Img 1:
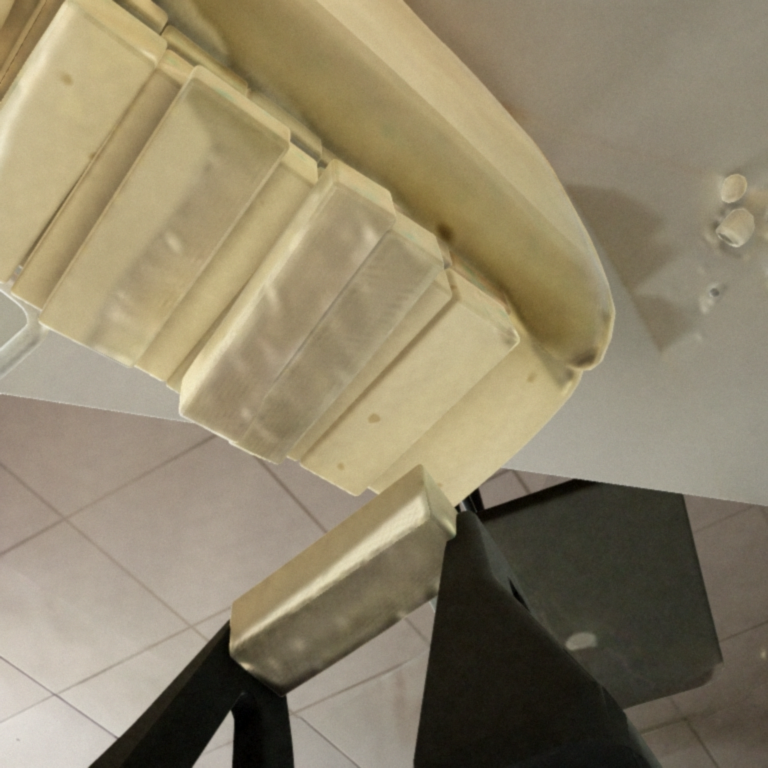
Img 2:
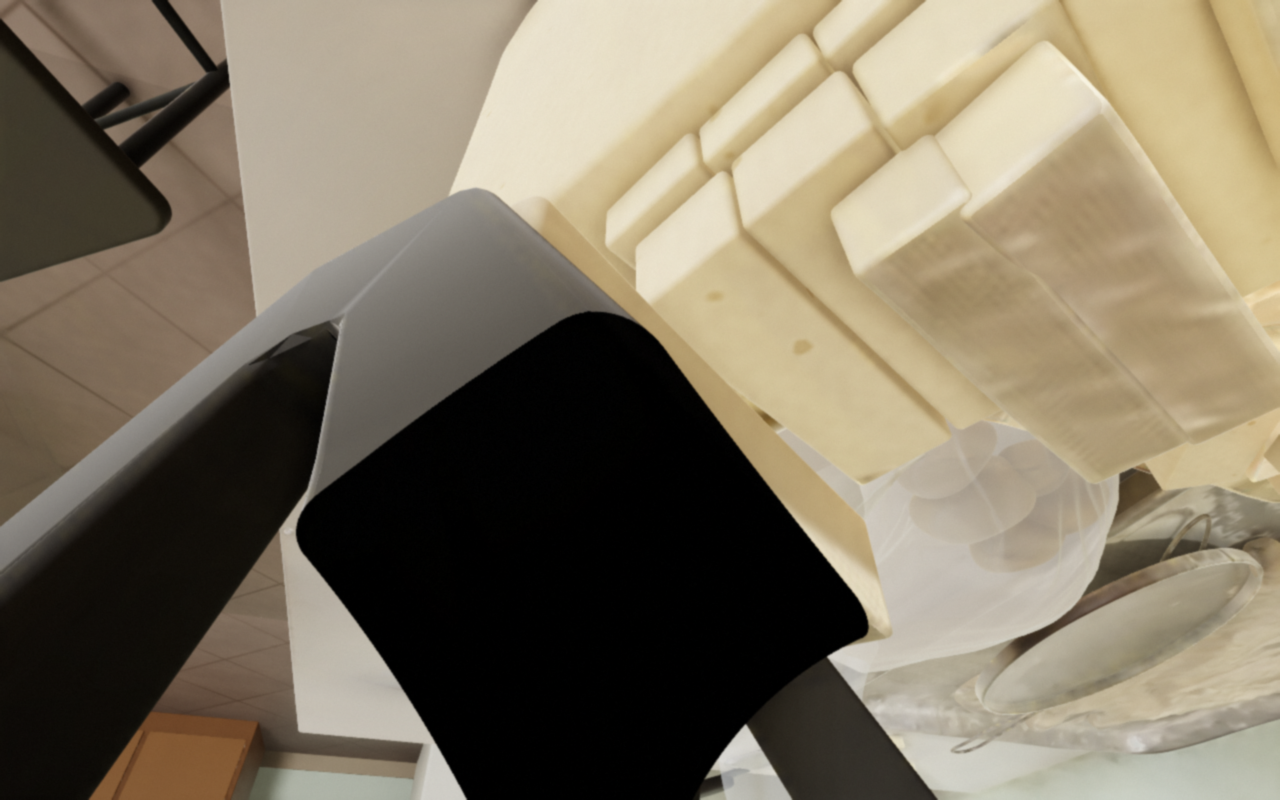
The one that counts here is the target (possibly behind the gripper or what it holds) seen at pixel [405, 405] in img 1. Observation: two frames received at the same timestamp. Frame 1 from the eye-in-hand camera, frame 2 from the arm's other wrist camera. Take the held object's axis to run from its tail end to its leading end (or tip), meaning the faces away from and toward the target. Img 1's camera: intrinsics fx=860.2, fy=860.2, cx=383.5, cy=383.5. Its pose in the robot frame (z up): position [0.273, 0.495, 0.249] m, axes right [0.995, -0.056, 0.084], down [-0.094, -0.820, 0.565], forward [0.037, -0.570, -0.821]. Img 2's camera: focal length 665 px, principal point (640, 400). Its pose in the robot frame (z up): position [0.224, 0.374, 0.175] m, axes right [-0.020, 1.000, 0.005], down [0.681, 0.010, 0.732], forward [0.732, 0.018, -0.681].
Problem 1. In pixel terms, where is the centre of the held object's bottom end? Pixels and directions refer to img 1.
(345, 562)
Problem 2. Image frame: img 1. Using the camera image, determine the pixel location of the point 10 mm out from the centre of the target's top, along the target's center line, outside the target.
(411, 438)
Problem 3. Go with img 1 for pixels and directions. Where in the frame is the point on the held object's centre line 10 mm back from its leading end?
(347, 604)
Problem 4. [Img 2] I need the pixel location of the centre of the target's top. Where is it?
(810, 384)
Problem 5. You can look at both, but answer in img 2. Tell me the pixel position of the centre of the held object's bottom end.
(652, 421)
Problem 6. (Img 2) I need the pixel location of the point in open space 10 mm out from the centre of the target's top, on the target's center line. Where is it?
(826, 445)
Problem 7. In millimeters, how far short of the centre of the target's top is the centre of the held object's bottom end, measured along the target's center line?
18.9 mm
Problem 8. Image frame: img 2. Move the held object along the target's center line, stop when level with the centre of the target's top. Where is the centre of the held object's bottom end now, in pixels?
(649, 291)
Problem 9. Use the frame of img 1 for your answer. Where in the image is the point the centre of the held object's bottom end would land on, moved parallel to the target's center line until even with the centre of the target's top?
(340, 494)
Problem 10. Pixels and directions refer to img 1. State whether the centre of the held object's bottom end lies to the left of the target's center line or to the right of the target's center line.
left
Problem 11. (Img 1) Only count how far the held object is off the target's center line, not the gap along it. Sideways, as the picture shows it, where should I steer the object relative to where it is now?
Further right
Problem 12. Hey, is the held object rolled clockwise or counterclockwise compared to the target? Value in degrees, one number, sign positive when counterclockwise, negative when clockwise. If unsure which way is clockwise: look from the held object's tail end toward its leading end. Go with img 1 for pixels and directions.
-7
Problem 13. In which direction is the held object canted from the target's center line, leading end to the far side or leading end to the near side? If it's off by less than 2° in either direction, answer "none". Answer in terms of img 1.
none
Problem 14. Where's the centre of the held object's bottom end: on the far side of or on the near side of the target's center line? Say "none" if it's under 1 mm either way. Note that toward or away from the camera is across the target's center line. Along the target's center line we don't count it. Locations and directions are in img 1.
far side
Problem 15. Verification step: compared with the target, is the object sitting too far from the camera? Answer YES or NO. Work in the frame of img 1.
YES
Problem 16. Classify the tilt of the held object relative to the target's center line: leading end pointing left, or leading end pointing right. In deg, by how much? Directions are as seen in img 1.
1° right
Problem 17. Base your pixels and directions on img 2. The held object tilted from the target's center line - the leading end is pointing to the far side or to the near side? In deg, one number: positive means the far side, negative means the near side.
1
